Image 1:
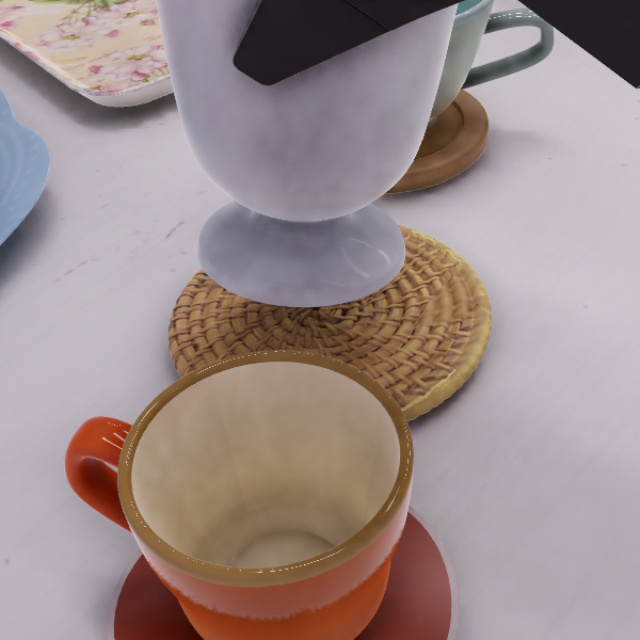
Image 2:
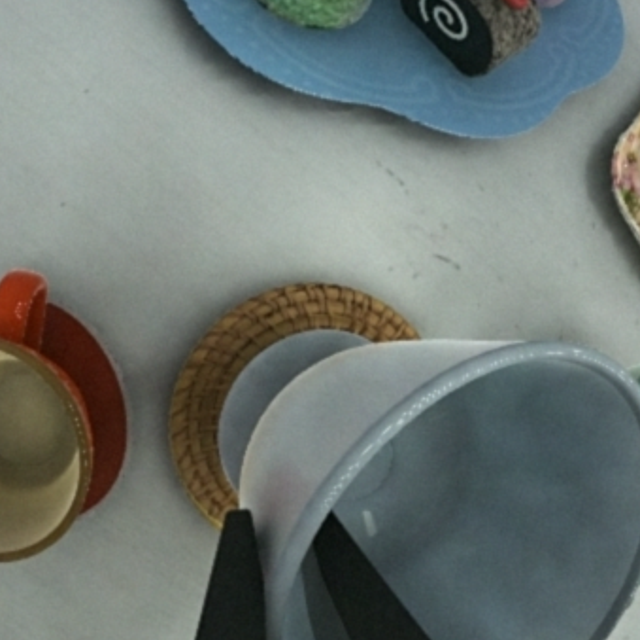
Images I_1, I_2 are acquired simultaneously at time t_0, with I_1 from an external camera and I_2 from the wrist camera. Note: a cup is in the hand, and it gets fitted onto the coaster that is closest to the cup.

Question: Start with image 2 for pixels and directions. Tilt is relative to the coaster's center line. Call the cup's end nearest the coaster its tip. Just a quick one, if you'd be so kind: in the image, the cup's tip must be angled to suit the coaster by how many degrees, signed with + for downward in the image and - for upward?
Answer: +6°
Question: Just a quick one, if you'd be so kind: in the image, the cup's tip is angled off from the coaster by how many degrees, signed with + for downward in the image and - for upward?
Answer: -6°
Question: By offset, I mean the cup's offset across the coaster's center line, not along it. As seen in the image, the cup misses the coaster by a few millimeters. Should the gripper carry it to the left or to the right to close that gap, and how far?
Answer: To the right, 7.1 mm
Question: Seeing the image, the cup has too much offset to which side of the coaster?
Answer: The left
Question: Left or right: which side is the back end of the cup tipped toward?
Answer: Right
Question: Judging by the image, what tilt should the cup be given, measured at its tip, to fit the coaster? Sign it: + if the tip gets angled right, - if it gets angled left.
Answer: 5°
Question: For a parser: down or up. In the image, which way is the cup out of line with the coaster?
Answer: up
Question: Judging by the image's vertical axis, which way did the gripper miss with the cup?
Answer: Up
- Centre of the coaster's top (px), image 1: x=328, y=307
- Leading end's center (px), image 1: x=301, y=246
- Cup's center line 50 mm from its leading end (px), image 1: x=304, y=99
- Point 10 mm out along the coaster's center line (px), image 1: x=326, y=285
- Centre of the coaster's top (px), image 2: x=317, y=429
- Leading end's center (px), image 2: x=321, y=432
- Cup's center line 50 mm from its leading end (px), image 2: x=393, y=493
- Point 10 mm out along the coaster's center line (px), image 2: x=324, y=435
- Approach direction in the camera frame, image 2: [-0.22, 0.02, 0.98]
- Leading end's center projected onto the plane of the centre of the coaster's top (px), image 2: x=299, y=415
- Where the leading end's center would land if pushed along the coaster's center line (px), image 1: x=309, y=322
